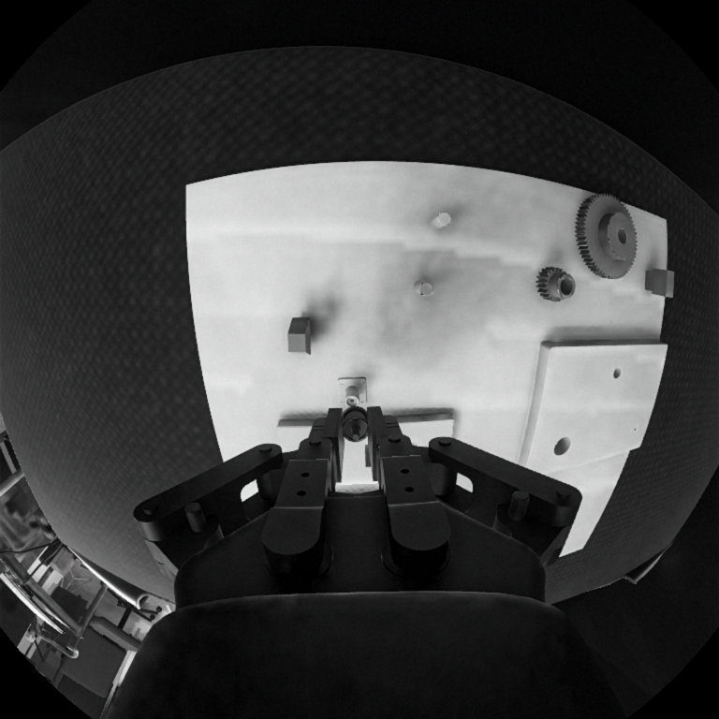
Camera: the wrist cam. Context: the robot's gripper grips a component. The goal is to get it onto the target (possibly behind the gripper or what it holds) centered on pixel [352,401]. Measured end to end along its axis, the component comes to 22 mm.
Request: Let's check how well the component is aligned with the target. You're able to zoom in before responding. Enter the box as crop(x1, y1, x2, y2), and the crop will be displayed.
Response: crop(300, 370, 400, 470)
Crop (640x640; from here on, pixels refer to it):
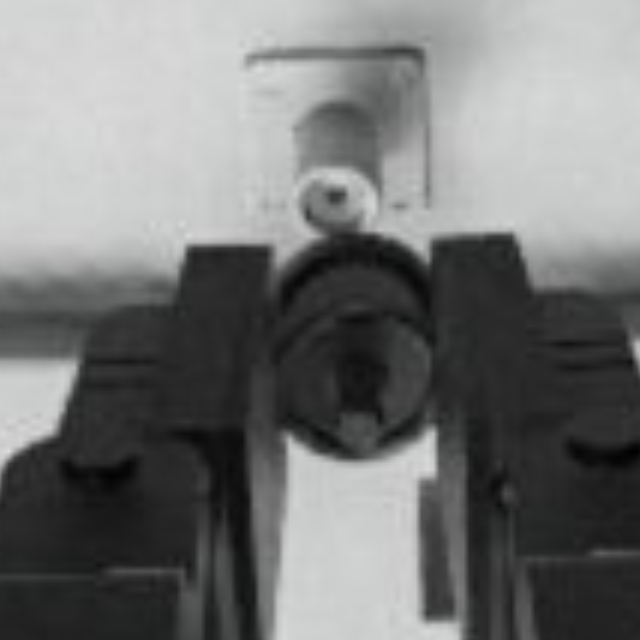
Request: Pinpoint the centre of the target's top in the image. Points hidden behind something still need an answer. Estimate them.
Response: (336, 205)
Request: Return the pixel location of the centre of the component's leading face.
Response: (355, 310)
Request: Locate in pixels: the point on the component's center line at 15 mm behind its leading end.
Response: (357, 388)
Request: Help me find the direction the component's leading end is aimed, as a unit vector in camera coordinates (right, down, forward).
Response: [-0.02, -0.22, 0.97]
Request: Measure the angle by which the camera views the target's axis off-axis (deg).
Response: 25.0
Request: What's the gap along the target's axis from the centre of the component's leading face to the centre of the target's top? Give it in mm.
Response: 17.0 mm
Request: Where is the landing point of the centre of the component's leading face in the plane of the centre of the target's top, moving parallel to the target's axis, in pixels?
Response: (353, 223)
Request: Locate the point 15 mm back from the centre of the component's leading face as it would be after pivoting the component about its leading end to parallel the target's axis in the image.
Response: (356, 401)
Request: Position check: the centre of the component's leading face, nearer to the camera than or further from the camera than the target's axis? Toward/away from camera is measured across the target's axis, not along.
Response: further
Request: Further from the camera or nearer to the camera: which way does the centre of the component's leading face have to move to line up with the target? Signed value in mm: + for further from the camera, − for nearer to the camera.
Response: -1.8
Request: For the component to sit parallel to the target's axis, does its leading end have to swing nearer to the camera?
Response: yes
